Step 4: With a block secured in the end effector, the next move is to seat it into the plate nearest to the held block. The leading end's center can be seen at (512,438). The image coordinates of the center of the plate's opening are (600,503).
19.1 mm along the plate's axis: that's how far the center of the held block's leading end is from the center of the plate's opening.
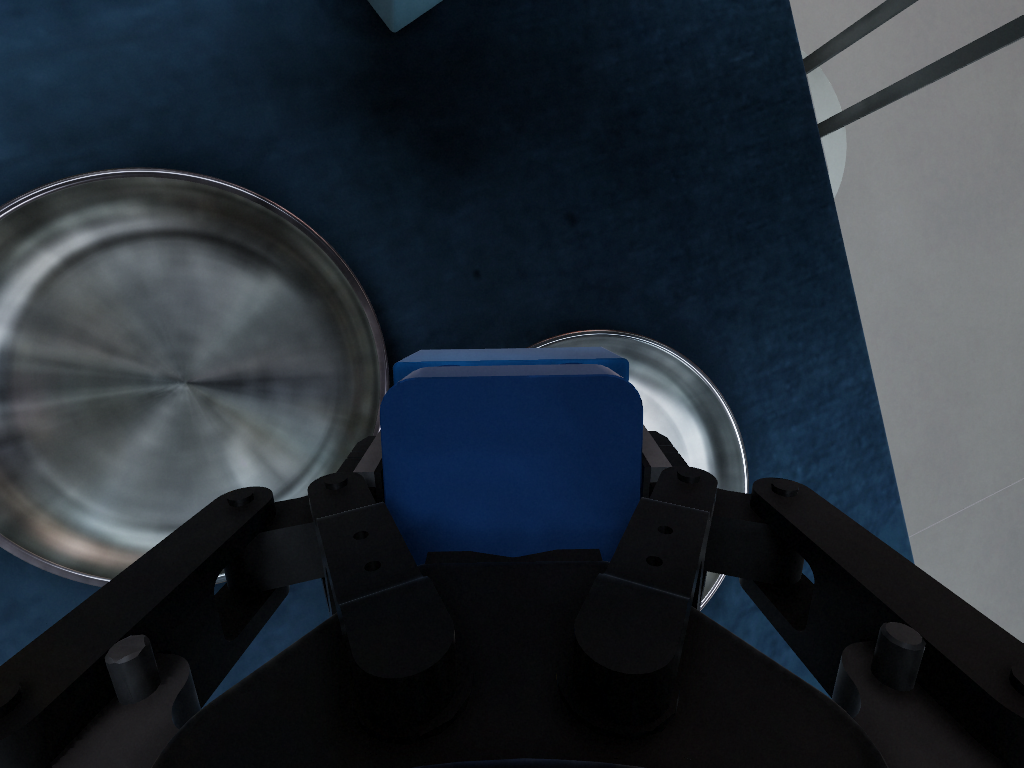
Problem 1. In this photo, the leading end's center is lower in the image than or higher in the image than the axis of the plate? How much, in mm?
Higher, 31.4 mm

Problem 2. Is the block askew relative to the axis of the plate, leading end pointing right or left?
Right

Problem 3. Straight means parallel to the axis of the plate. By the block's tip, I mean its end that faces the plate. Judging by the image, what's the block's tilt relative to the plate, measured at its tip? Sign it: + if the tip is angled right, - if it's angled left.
13.5°

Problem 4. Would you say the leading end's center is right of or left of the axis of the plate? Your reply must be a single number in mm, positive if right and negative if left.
-40.9

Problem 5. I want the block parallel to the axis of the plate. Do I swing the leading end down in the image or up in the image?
Down

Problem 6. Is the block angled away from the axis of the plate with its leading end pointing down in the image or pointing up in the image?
Up

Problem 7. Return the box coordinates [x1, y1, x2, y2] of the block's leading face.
[417, 346, 604, 526]

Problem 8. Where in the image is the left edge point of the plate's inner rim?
(432,516)

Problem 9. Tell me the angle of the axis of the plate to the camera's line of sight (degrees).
29.0 degrees

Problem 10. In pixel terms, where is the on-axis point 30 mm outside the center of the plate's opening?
(635,529)

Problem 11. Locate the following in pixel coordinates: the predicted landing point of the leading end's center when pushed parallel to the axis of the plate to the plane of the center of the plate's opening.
(500,430)

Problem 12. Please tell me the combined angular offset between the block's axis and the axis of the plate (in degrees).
14.6 degrees
